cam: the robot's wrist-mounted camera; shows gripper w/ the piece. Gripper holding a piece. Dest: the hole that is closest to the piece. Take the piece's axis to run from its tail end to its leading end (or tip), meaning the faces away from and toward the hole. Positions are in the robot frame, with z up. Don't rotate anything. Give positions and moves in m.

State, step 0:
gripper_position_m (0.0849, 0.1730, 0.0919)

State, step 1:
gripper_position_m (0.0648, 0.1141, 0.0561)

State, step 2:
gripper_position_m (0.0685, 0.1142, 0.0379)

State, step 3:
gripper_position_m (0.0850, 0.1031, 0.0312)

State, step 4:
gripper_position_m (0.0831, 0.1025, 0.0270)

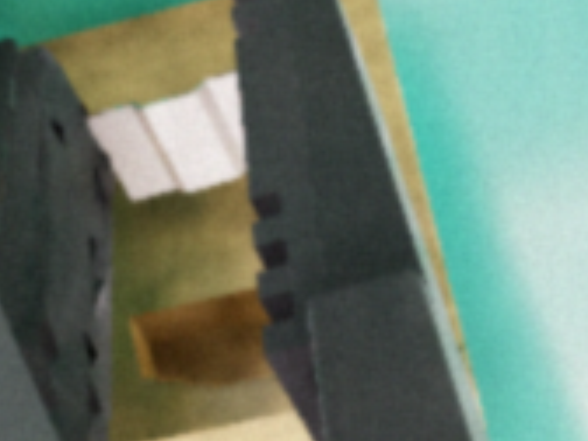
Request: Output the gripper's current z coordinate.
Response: 0.0270 m
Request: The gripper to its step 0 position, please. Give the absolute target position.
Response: (0.0849, 0.1730, 0.0919)
